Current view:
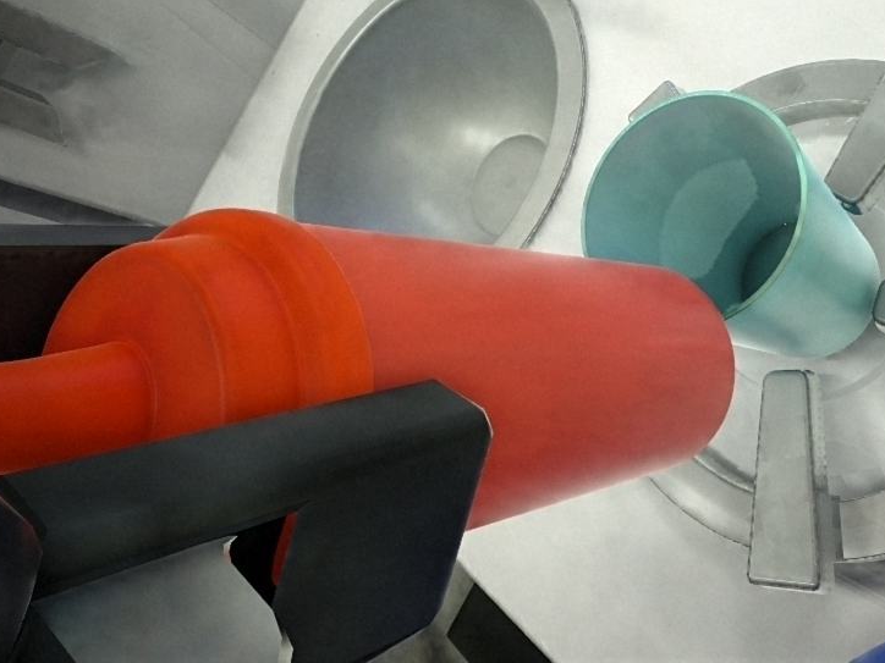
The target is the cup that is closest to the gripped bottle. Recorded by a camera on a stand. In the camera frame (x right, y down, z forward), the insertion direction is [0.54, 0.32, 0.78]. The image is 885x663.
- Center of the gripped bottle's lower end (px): x=643, y=365
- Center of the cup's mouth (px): x=685, y=205
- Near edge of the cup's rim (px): x=788, y=247
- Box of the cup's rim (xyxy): [586, 95, 800, 325]
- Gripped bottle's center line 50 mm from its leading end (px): x=457, y=381
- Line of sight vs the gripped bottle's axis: 27°
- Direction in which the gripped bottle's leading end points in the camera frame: [0.49, 0.14, 0.86]
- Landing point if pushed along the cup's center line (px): x=669, y=374
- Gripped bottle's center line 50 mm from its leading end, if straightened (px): x=445, y=303

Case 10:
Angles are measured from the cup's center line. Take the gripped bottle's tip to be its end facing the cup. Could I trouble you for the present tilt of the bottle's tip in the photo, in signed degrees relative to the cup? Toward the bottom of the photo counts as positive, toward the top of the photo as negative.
-9°

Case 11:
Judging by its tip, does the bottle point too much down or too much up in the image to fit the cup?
up

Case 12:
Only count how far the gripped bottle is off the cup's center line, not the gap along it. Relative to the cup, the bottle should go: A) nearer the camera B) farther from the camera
B

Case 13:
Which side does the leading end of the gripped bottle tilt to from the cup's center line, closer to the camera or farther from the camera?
Farther

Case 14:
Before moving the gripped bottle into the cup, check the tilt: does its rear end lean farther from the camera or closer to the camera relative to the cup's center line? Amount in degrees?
Closer, 8°
